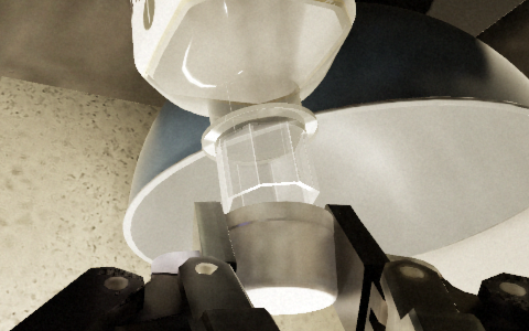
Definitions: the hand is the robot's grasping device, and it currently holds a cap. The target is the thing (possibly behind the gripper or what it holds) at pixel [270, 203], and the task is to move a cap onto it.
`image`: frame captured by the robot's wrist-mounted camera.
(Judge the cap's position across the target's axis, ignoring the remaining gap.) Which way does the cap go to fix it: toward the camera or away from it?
Toward the camera, 4.7 mm.
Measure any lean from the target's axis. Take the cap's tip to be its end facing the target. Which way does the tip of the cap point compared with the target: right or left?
Right
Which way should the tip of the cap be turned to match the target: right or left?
Left
